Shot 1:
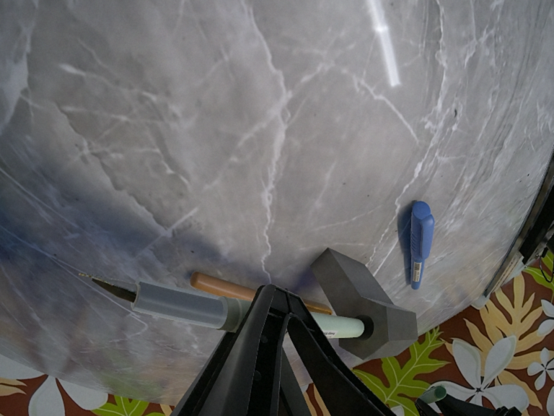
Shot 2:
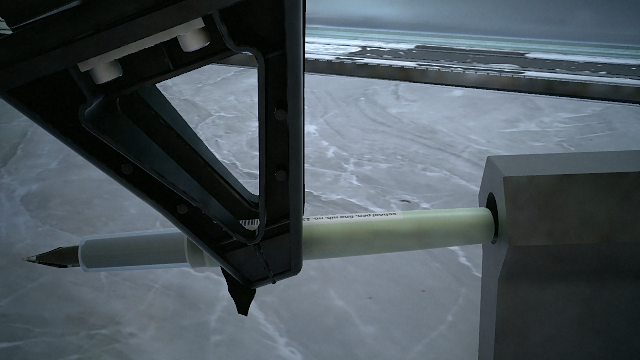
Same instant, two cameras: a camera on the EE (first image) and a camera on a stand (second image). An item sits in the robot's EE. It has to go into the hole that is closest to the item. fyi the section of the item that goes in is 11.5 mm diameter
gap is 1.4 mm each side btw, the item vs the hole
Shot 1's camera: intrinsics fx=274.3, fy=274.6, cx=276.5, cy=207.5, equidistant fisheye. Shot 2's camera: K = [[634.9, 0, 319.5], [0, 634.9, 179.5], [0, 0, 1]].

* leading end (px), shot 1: (357, 328)
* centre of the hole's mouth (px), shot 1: (361, 327)
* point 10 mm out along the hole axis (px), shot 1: (352, 326)
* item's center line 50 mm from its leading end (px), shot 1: (288, 323)
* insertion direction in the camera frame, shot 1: [0.72, 0.38, 0.59]
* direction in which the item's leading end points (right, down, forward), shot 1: [0.75, 0.35, 0.56]
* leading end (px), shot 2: (491, 224)
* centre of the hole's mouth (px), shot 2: (491, 218)
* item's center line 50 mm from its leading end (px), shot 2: (306, 238)
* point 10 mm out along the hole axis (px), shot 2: (455, 219)
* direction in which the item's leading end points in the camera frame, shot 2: [1.00, -0.07, 0.01]
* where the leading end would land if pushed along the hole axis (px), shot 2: (493, 224)
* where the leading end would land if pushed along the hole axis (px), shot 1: (358, 328)
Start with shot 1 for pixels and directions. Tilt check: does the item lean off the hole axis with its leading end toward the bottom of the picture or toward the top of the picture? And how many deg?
up, 1.2°
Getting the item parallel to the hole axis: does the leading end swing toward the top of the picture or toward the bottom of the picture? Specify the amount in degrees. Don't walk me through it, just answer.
down, 1.2°
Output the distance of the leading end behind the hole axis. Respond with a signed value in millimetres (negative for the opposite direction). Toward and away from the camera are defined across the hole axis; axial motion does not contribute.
+2.1
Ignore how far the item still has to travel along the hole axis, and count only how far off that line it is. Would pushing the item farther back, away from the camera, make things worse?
Yes
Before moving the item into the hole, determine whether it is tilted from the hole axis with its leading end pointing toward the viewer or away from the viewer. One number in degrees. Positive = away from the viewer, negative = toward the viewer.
-2.9
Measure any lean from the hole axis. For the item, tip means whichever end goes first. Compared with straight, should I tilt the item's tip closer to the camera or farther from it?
Farther from the camera.
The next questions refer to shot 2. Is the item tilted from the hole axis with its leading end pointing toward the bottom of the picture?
no
